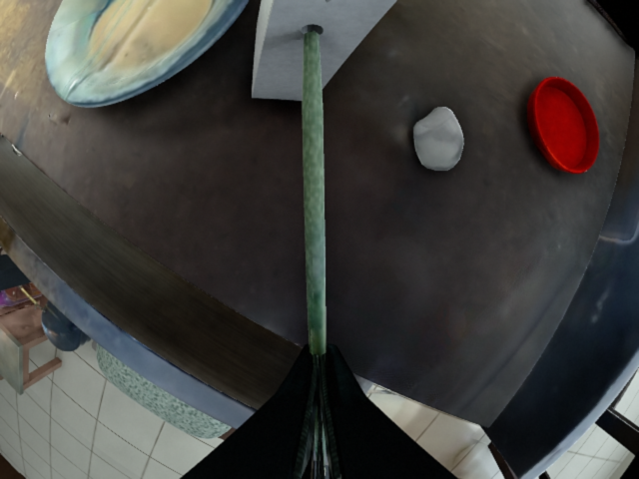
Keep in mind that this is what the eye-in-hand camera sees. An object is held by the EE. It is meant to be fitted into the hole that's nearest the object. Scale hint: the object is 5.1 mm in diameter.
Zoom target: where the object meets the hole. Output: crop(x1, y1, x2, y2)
crop(260, 10, 370, 120)
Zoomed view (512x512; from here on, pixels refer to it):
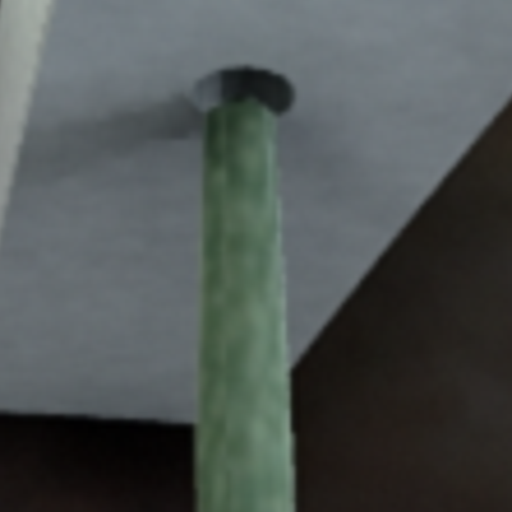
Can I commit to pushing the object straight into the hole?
No. Tilt the object's back end 9° toward the viewer, pivoting on its leading end. Then push it straight in.
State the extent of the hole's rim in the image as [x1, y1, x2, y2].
[191, 67, 295, 122]
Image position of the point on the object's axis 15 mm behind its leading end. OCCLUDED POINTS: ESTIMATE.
(242,346)
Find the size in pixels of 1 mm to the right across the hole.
18.0
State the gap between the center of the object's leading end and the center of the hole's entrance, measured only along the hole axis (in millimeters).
0
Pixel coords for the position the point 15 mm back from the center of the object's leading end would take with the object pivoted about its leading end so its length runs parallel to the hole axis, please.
(236,331)
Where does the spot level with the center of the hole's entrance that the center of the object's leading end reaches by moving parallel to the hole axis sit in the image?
(238,98)
